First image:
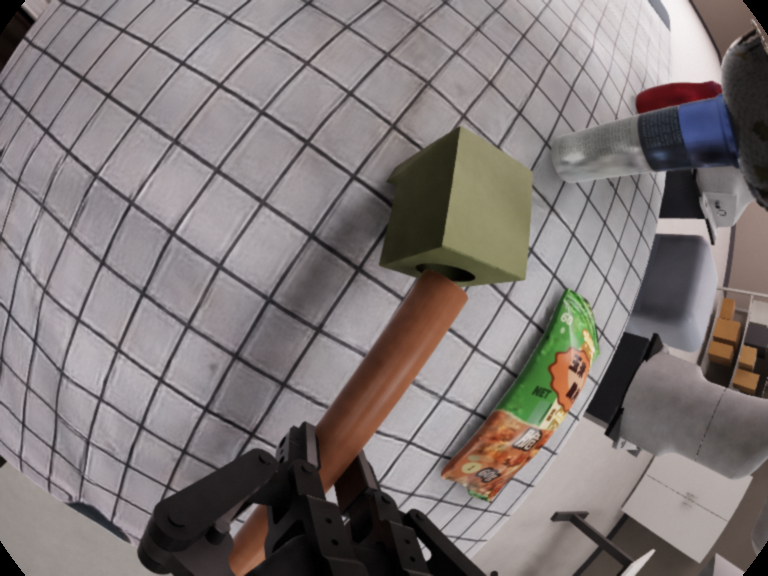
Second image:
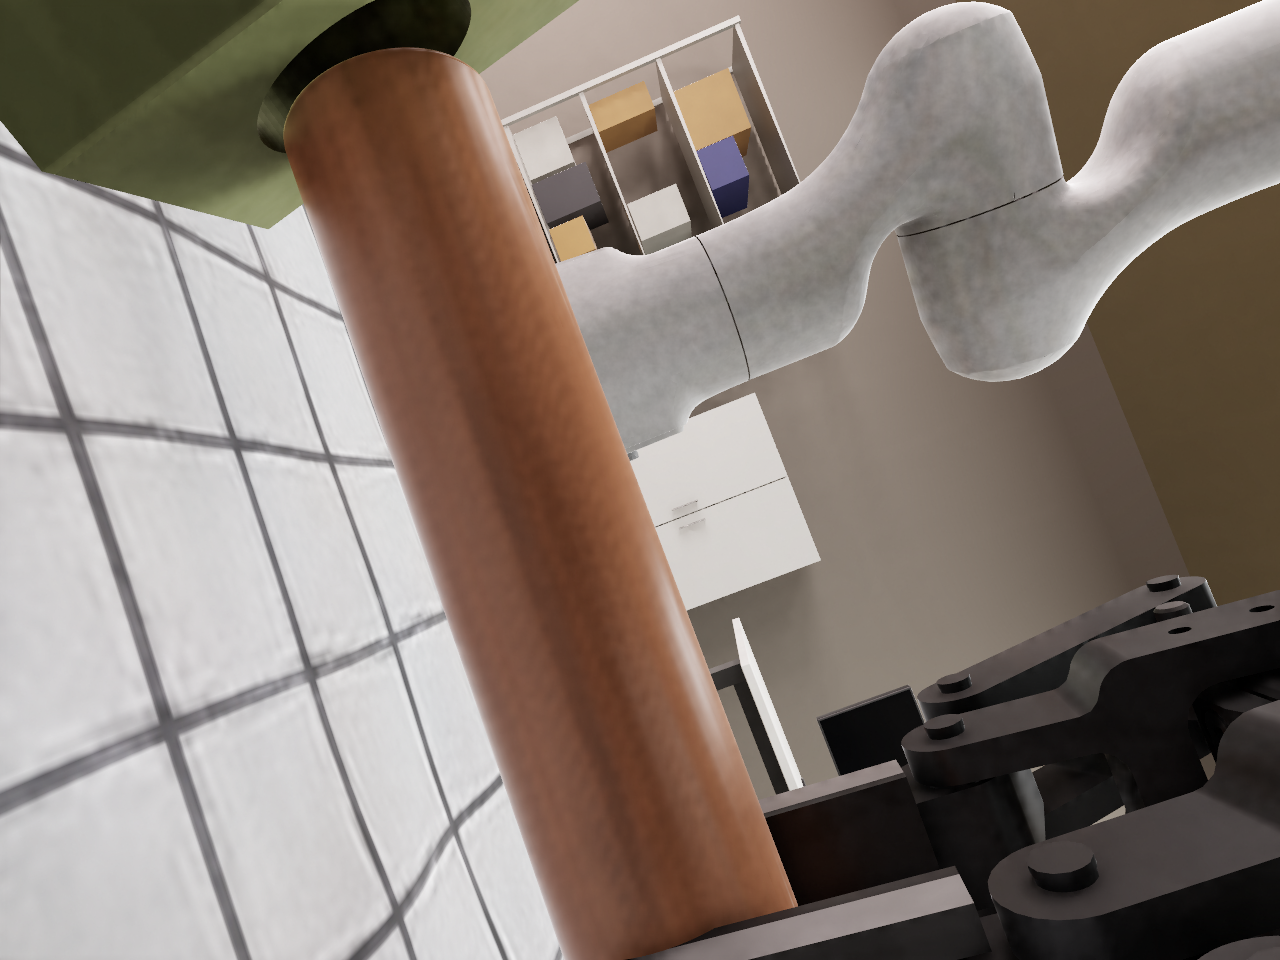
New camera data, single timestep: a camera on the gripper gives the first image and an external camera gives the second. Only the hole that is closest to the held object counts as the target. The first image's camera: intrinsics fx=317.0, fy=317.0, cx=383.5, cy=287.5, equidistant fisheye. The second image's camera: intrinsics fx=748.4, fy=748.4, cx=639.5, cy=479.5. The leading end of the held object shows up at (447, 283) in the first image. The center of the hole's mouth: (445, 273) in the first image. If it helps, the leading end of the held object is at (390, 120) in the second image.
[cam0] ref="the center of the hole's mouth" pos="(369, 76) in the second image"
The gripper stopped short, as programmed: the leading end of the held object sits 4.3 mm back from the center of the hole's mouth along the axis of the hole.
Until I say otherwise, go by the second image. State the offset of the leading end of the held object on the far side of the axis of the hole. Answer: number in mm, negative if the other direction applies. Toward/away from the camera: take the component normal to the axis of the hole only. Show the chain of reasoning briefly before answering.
The second image: leading end at (390, 120), hole at (369, 76)
The first image: leading end at (447, 283), hole at (445, 273)
Let g be the gap along the axis, d the offset away from the second image's camera, and s the offset to the right in the second image
s ≈ -1.0 mm
In the second image it looks 5.1 mm out along the axis: 0.93 g + 0.36 d = 5.1
In the first image it looks 1.9 mm across the axis (right is positive): 0.8 d + 0.6 s = 1.9
Solving: g = 4.3 mm, d = 3.1 mm
=> +3.1
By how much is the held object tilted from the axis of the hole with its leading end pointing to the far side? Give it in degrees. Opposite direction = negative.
+18
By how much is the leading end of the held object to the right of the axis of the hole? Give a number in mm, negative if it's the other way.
-1.0
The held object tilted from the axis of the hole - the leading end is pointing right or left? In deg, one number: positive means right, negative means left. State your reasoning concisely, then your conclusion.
Leading end at (390, 120)
50 mm back along its center line: (525, 493)
If it were straight, that would be at (616, 445)
The difference has a component of 93.8 px left
At about 7.77 px/mm, that's 93.8 / 7.77 = 12.1 mm
Its rear end leans asin(12.1 / 50) = 14° that way, so its leading end points right
=> +14
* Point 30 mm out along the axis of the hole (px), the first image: (433, 334)
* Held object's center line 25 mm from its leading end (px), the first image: (418, 325)
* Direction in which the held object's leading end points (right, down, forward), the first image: [0.57, -0.82, 0.07]
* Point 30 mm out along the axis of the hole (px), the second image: (517, 290)
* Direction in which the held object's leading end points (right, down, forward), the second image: [-0.35, -0.93, 0.10]
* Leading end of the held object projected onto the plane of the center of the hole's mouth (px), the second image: (368, 89)
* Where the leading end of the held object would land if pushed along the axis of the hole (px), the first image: (448, 275)
